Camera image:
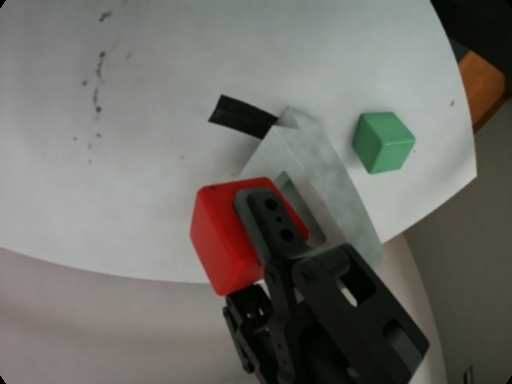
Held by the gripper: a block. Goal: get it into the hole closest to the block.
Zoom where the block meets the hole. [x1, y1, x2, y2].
[160, 80, 370, 290]
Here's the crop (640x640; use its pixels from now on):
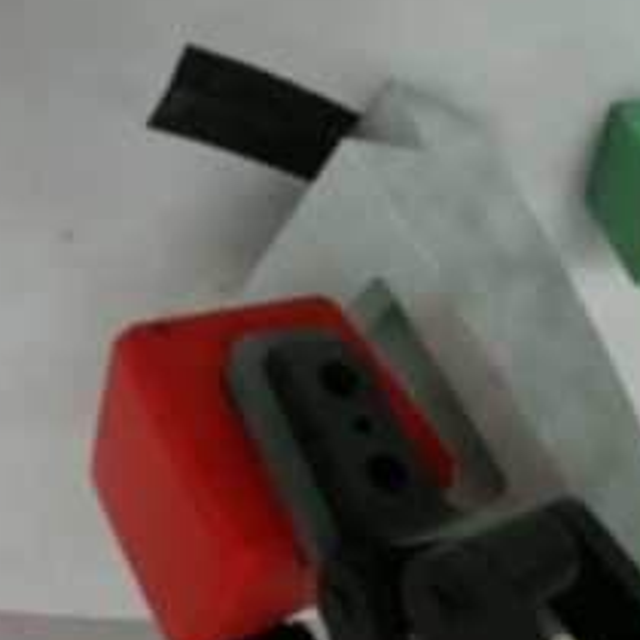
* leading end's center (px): (348, 446)
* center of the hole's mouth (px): (370, 440)
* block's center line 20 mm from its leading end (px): (270, 471)
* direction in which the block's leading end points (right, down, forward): [0.81, -0.16, 0.57]
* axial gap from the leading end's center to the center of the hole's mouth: 7.0 mm
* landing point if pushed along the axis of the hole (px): (371, 439)
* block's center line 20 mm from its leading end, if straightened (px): (274, 466)
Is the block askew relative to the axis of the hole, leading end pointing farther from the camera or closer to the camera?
closer
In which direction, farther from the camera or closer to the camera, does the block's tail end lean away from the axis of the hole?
farther
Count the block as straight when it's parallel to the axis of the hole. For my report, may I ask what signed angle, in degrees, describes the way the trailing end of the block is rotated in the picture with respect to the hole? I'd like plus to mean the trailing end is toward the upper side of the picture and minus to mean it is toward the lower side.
-2°
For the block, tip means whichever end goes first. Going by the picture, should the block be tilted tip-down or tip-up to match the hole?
tip-down
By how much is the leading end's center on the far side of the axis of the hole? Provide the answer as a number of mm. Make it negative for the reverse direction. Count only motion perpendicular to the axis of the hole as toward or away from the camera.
-0.4
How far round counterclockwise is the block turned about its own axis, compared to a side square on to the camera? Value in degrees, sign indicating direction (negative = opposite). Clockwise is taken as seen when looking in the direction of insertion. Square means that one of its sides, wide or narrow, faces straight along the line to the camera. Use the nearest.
25
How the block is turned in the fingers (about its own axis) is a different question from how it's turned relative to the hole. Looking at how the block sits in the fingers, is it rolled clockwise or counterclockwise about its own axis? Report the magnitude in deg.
7° counterclockwise
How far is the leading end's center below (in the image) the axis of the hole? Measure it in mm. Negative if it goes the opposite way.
-0.1
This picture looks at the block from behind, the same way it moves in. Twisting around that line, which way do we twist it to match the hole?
Clockwise.
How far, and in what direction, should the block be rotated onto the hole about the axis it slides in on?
8 degrees clockwise
